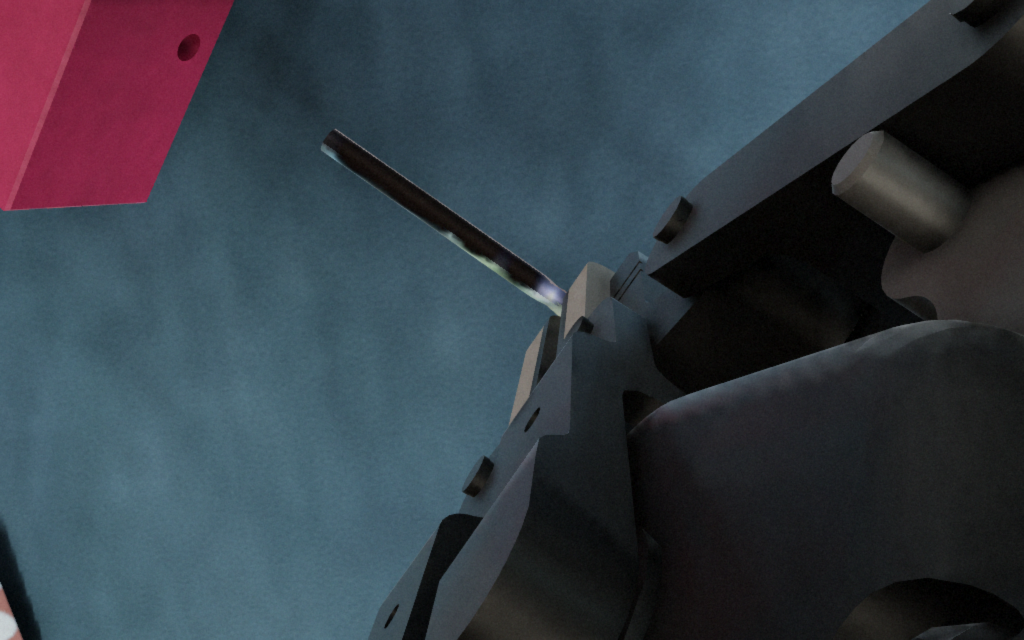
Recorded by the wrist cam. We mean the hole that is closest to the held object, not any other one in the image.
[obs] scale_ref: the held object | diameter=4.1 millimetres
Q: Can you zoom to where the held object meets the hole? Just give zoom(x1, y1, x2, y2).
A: zoom(150, 0, 590, 440)
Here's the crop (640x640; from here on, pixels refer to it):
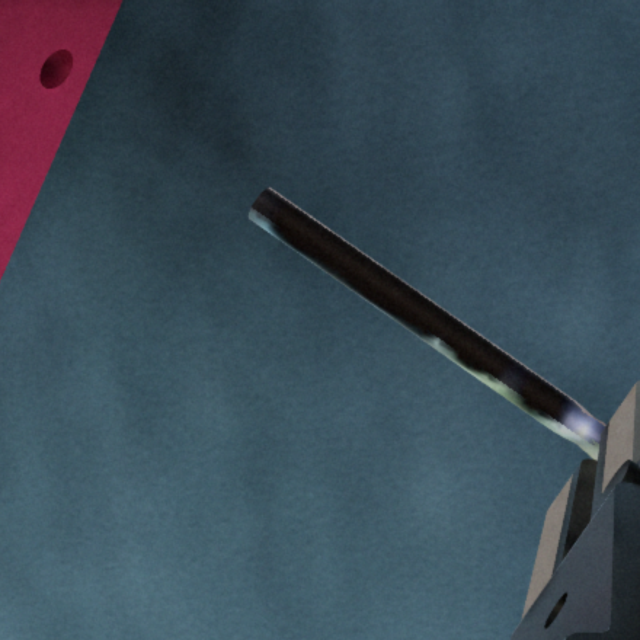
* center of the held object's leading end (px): (260, 203)
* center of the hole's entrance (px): (56, 69)
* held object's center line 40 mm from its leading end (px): (563, 415)
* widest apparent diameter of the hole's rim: 44 px
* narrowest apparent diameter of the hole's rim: 27 px
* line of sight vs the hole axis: 54°
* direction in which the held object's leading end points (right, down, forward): [-0.82, -0.57, 0.04]
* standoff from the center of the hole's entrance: 2.76 cm
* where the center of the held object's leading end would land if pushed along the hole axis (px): (75, 74)
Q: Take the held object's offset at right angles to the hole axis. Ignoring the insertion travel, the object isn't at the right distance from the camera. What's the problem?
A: It's too far from the camera.
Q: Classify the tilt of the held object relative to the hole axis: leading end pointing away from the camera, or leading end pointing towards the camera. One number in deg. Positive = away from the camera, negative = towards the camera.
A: -11
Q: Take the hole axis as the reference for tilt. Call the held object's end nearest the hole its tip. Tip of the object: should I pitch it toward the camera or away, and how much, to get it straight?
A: Away, 11°
